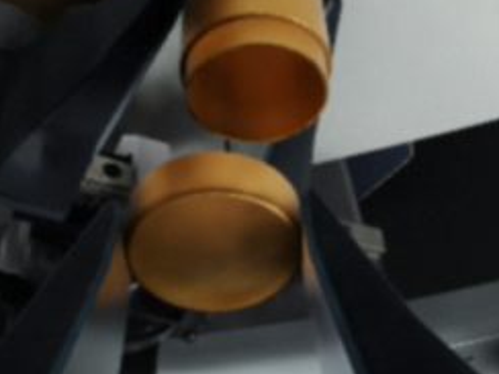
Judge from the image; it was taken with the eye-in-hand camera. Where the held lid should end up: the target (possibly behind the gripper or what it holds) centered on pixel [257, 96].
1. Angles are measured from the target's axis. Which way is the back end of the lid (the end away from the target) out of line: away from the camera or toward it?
Toward it
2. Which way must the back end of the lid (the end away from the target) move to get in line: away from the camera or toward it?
Away from the camera
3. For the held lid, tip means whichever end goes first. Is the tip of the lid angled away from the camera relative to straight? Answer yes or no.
yes
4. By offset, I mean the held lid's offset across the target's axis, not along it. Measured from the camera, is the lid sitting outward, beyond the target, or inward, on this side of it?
Outward
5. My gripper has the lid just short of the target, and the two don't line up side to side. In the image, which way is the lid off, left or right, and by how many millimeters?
Left, 9.1 mm
